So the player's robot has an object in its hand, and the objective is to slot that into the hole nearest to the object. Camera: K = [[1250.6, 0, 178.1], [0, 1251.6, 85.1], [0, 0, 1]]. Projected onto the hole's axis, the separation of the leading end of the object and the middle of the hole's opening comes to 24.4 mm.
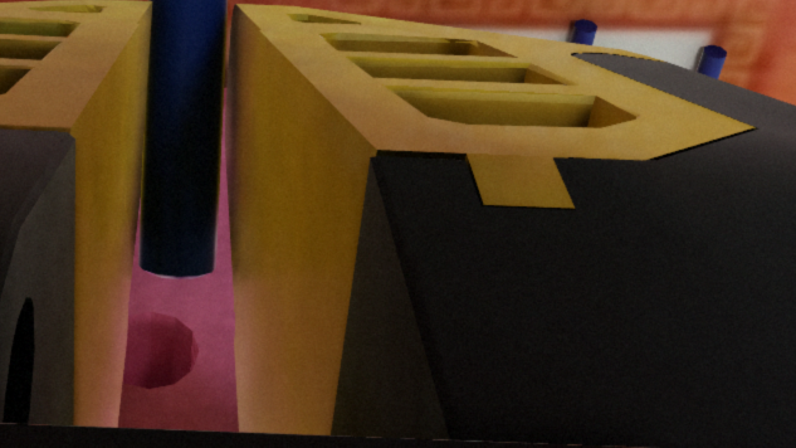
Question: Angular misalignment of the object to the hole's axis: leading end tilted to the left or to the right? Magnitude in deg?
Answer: 0°

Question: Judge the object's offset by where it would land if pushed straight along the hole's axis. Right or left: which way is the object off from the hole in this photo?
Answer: It's off to the right.

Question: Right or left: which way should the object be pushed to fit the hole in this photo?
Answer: It should be pushed to the left.

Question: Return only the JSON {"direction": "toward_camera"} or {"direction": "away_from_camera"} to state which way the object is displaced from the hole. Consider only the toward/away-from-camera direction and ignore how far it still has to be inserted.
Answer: {"direction": "toward_camera"}

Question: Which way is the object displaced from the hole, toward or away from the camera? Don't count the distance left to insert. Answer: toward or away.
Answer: toward

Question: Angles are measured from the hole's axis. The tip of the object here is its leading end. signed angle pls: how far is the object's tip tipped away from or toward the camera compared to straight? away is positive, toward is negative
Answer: -33°

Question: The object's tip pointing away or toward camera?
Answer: toward

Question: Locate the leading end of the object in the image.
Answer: (177, 271)

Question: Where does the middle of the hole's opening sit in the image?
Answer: (150, 349)

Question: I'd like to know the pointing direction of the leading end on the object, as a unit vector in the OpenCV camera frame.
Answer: [-0.04, 0.99, 0.11]

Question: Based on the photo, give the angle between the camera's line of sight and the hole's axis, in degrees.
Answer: 39°

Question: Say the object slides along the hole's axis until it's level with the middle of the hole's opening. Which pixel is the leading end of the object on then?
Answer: (169, 435)

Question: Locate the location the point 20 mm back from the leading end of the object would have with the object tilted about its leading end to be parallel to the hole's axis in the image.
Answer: (184, 99)
